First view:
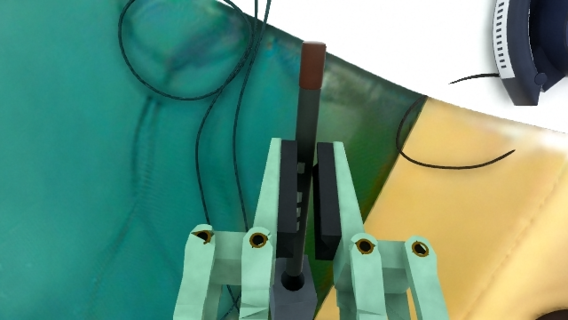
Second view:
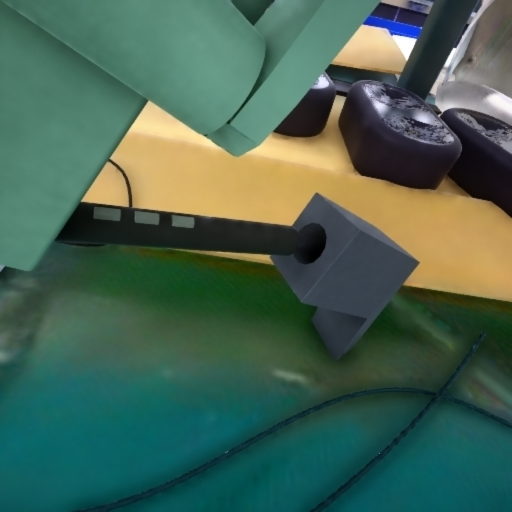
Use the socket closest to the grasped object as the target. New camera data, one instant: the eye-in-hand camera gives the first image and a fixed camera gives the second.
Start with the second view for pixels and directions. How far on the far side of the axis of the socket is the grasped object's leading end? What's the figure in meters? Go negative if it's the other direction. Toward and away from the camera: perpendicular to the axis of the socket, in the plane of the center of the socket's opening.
0.001
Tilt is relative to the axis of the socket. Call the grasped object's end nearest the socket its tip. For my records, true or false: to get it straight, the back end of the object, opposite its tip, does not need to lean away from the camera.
True
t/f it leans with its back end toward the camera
false
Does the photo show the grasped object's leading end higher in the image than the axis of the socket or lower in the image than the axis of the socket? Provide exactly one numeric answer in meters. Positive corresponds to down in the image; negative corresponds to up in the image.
0.001
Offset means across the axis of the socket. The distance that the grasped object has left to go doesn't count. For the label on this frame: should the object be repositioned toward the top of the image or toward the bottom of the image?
Top
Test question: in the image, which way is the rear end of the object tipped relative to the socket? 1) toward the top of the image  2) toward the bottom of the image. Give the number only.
2
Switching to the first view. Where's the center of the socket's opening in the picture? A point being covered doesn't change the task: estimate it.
(292, 279)
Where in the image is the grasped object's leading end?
(293, 271)
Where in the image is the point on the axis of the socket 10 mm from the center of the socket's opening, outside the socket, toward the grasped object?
(293, 271)
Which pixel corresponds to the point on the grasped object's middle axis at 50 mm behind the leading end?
(299, 204)
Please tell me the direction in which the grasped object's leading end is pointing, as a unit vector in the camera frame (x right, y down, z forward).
[-0.05, 0.89, 0.45]
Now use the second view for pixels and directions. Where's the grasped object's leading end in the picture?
(291, 241)
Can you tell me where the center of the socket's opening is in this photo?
(308, 243)
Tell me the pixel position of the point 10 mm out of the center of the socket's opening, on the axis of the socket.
(289, 235)
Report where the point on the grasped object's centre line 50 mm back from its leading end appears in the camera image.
(139, 227)
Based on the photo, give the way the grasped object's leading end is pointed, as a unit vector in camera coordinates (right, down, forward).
[0.89, 0.05, 0.46]
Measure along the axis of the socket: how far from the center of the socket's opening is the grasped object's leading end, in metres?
0.007 m
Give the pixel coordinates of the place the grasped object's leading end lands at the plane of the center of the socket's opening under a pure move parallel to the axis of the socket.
(305, 246)
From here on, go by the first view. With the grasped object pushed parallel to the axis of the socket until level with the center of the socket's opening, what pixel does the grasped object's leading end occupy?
(292, 276)
